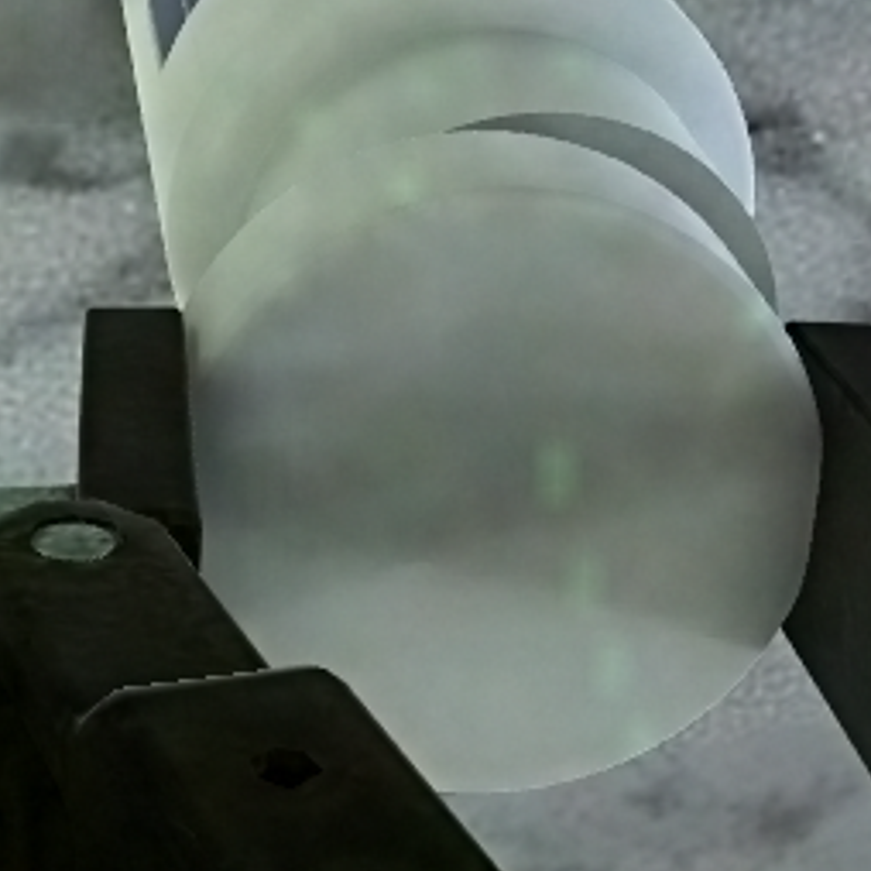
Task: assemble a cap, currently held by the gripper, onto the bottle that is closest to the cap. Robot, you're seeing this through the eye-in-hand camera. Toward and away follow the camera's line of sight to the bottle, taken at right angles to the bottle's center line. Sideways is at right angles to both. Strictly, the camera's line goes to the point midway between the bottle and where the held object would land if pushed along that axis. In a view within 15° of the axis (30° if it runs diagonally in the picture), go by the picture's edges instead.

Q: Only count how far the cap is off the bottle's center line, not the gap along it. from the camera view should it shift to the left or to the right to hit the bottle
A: to the right

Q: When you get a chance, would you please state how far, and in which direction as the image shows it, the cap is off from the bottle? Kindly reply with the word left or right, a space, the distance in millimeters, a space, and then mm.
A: left 6.4 mm

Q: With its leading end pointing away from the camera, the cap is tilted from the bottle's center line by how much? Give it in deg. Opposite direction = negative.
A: +6.4

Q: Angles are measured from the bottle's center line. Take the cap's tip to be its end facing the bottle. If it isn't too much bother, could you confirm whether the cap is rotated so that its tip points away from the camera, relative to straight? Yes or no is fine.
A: Yes
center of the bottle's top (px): (524, 351)
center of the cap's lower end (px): (465, 426)
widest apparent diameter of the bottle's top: 518 px
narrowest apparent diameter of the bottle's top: 444 px
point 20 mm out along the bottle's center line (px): (589, 488)
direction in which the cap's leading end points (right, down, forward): [-0.04, -0.28, 0.96]

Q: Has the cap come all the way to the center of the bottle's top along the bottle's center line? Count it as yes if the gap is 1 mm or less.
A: no
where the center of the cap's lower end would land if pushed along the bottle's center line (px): (444, 373)
